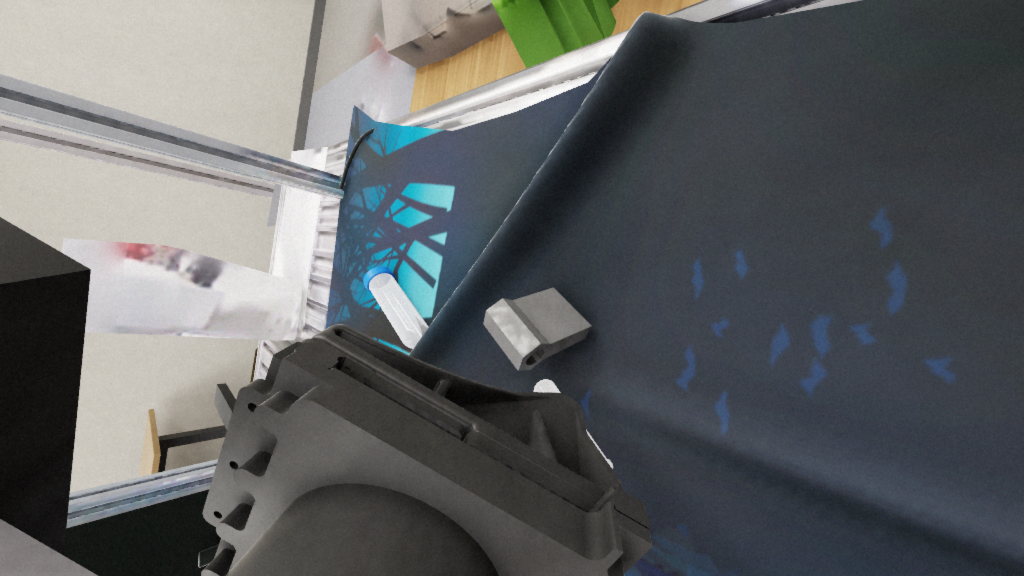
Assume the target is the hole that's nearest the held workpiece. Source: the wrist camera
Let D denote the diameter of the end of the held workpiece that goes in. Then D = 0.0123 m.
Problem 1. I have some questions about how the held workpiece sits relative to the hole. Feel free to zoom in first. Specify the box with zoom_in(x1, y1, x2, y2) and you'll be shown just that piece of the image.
zoom_in(480, 320, 580, 420)
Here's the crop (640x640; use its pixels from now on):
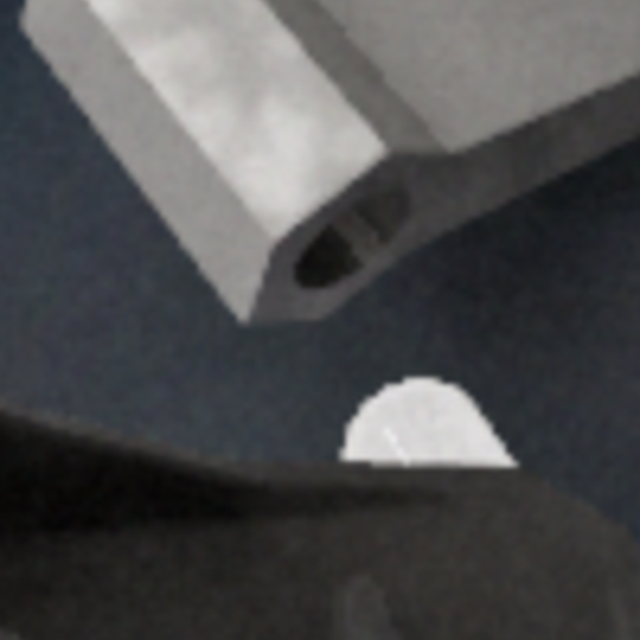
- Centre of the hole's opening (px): (354, 239)
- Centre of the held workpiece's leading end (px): (386, 405)
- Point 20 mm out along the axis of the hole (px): (494, 414)
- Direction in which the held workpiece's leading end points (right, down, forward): [-0.42, -0.52, 0.75]
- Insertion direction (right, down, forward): [-0.56, -0.63, 0.55]
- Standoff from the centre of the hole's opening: 13.7 mm
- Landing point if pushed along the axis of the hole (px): (294, 286)
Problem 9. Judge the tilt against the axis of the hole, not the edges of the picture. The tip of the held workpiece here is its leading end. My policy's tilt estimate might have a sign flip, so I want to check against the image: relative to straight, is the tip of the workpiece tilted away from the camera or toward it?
The tip is tilted away from the camera.
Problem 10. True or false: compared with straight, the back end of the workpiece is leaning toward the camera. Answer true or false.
true
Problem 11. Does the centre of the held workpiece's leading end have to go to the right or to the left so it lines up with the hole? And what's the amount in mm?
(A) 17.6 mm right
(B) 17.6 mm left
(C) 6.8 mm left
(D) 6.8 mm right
D
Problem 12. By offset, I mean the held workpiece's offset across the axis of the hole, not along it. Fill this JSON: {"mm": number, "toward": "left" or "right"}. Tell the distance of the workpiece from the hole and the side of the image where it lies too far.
{"mm": 6.8, "toward": "left"}
